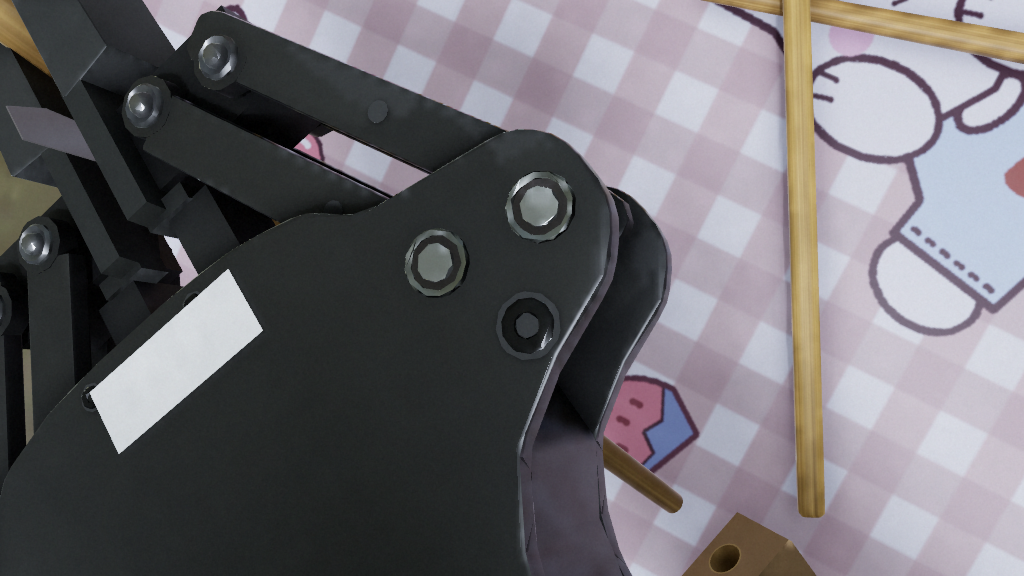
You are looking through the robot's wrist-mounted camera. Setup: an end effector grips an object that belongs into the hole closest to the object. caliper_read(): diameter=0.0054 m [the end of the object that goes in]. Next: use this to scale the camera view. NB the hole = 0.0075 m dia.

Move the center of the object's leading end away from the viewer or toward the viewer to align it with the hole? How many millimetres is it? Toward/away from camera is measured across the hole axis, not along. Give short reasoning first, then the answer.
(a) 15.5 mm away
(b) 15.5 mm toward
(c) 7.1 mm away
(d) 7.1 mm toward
Leading end at (675, 504), hole at (724, 558)
Gap along the axis ≈ 15.1 mm
Pushed straight in, it lands at (707, 544)
Its miss has a component of 21.7 px away from the viewer
Scale that way ≈ 3.07 px/mm
Offset = 21.7 / 3.07 = 7.1 mm
So: d
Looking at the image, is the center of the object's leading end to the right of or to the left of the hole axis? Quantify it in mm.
1.3 mm left
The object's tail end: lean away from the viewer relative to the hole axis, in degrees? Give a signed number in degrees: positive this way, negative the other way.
-16
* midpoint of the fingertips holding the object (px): (39, 7)
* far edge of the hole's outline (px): (717, 549)
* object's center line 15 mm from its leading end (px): (642, 479)
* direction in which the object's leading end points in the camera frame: [0.61, 0.52, 0.60]
